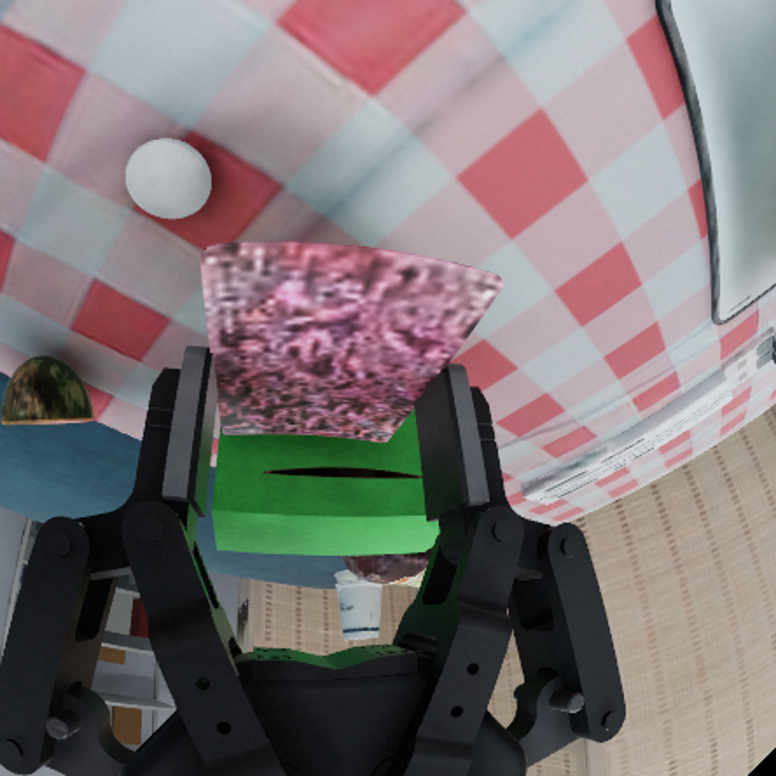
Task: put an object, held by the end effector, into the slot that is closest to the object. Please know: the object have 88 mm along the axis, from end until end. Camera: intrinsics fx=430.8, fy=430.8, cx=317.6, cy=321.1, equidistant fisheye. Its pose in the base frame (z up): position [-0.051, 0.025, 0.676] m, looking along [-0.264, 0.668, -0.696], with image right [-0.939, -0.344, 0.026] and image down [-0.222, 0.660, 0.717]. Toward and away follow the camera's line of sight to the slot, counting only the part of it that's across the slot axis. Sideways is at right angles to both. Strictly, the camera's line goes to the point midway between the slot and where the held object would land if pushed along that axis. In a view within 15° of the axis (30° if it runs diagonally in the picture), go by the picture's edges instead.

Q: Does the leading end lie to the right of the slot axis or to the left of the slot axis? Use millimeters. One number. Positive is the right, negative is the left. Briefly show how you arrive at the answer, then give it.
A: Leading end at (305, 437), slot at (346, 472)
Gap along the axis ≈ 17.4 mm
Pushed straight in, it lands at (298, 458)
Its miss has a component of 49.5 px to the left
Scale that way ≈ 2.65 px/mm
Offset = 49.5 / 2.65 = 18.7 mm
So: -18.7
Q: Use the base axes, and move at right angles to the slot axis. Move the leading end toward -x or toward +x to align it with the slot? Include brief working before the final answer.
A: Move to the right ≈ 18.7 mm, along [-0.91, -0.16, 0.39]
Move further from the camera ≈ 2.8 mm, along [-0.39, -0.07, -0.92]
x: 18.7 × -0.91 + 2.8 × -0.39 = -18.1 mm
So: -x
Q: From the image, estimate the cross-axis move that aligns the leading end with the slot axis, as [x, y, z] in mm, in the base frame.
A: [-18.0, -3.2, 4.8]
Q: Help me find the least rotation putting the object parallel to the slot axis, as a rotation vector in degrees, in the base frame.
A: [8, 1, -2]
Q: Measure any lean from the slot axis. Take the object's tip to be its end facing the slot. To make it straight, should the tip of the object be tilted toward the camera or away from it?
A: The tip should be tilted 8° toward the camera.
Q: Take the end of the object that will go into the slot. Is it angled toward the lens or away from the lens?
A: Away from the lens
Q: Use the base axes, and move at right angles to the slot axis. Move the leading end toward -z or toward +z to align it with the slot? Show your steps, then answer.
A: Move to the right ≈ 18.7 mm, along [-0.91, -0.16, 0.39]
Move further from the camera ≈ 2.8 mm, along [-0.39, -0.07, -0.92]
z: 18.7 × 0.39 + 2.8 × -0.92 = 4.7 mm
So: +z
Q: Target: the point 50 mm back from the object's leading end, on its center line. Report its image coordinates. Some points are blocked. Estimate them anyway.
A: (329, 364)
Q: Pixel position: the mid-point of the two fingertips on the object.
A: (325, 383)
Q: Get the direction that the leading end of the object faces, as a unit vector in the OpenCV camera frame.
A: [-0.14, 0.59, 0.80]
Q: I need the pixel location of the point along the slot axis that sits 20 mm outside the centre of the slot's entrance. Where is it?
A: (360, 448)
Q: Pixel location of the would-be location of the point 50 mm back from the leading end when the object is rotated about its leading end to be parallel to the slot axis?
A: (335, 342)
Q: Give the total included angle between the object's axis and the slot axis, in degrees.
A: 8 degrees
